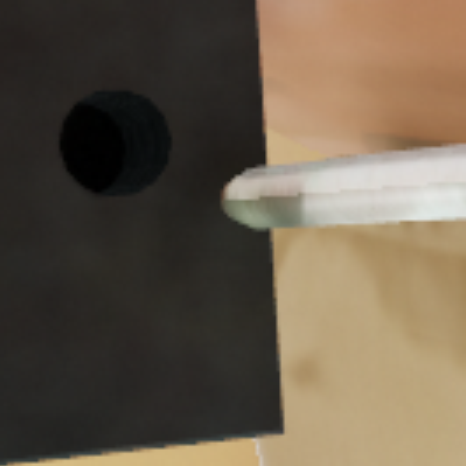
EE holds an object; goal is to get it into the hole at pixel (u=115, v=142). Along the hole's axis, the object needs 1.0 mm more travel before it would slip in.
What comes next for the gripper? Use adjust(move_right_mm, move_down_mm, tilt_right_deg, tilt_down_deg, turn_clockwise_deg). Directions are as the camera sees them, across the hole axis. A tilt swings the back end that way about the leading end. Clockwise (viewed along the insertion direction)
adjust(-8.7, -4.2, -13, 2, 0)
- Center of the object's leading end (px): (236,200)
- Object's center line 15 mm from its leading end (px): (332,192)
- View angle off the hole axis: 9 degrees
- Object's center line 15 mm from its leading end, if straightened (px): (283,198)
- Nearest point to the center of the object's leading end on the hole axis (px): (118,142)
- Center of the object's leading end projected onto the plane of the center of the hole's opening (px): (233,200)
